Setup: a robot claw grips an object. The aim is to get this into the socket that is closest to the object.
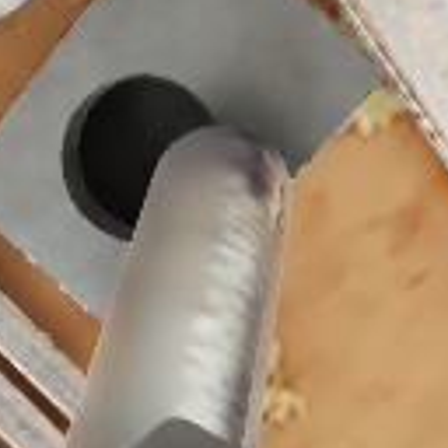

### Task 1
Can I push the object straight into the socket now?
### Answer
Not yet. Swing the object's back end 18° up in the image, pivoting on its leading end. Shift the object 11.9 mm left and 3.9 mm up in the image. Then guide it straight in.

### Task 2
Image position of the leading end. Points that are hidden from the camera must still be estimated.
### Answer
(221, 193)

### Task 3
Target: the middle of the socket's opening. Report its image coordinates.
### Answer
(141, 161)

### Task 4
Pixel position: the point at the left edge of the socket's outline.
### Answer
(60, 159)

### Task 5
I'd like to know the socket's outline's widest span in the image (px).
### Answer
170 px

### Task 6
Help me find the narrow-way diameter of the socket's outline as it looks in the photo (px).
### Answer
162 px

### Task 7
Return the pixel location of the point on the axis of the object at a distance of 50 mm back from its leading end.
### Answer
(173, 399)

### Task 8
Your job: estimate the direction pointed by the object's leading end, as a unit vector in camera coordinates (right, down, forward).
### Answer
[0.16, -0.61, 0.78]

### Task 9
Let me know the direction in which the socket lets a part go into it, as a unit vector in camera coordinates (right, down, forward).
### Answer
[0.15, -0.33, 0.93]

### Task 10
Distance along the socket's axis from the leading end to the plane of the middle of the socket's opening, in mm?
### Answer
Hard to tell when looking along the axis: about 1 to 19 mm. A side view would settle it.

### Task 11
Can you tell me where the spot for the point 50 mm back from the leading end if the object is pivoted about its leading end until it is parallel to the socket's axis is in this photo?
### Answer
(178, 255)
